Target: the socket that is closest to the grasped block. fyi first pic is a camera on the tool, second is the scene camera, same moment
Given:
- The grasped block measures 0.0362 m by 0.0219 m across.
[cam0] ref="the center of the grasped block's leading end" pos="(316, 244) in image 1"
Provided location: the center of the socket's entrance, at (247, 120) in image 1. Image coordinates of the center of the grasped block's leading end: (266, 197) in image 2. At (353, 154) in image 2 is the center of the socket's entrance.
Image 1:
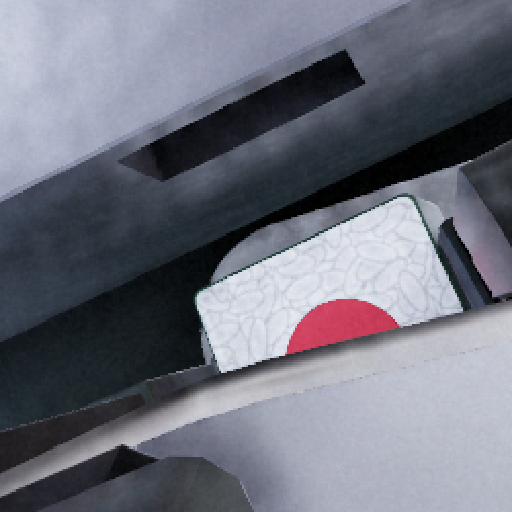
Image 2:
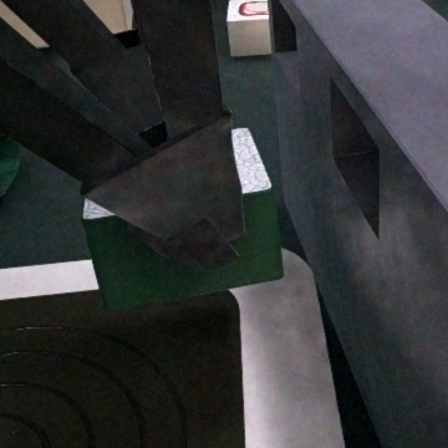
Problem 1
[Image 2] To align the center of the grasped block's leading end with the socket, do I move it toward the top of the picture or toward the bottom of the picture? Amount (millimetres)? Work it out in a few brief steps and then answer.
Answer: Leading end at (266, 197), socket at (353, 154)
Gap along the axis ≈ 20.5 mm
Pushed straight in, it lands at (355, 182)
Its miss has a component of 28.4 px toward the bottom of the picture
Scale that way ≈ 4.45 px/mm
Offset = 28.4 / 4.45 = 6.4 mm
=> up, 6.4 mm

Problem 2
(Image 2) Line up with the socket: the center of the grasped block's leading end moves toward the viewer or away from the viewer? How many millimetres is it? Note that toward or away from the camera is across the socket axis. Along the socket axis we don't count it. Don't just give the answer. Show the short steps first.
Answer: Image 2: leading end at (266, 197), socket at (353, 154)
Image 1: leading end at (316, 244), socket at (247, 120)
Let g be the gap along the axis, d the offset away from image 2's camera, and s the offset downward in image 2
s ≈ 6.4 mm
In image 2 it looks 20.5 mm out along the axis: 0.97 g + 0.24 d = 20.5
In image 1 it looks 2.2 mm across the axis (right is positive): -0.77 d + 0.64 s = 2.2
Solving: g = 20.5 mm, d = 2.5 mm
=> toward, 2.5 mm

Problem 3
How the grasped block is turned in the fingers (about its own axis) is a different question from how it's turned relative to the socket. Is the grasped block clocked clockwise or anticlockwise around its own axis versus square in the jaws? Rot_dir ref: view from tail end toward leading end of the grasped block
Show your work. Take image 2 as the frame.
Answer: Across its leading end, its midline runs from (261, 154) to (271, 238)
Square in the fingers, that would run from (261, 156) to (270, 236)
So it's rolled about 5° anticlockwise
=> anticlockwise

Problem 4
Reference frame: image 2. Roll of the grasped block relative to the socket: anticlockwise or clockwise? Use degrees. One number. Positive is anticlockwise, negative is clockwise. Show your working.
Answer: Across its leading end, its midline runs from (261, 154) to (271, 238)
Matched to the socket, that would run from (261, 156) to (270, 235)
So it's rolled about 6° anticlockwise
=> 6

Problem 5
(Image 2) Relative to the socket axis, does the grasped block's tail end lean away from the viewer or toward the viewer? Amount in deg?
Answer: away, 1°
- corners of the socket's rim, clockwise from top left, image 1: (113, 160), (344, 47), (366, 84), (163, 182)
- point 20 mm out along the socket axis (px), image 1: (299, 241)
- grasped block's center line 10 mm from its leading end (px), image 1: (343, 307)
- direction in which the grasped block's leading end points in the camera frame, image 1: [-0.37, -0.86, 0.36]
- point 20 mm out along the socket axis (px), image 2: (265, 168)
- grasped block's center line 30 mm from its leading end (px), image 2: (128, 221)
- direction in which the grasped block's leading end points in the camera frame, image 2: [0.97, -0.17, 0.17]
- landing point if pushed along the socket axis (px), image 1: (264, 124)
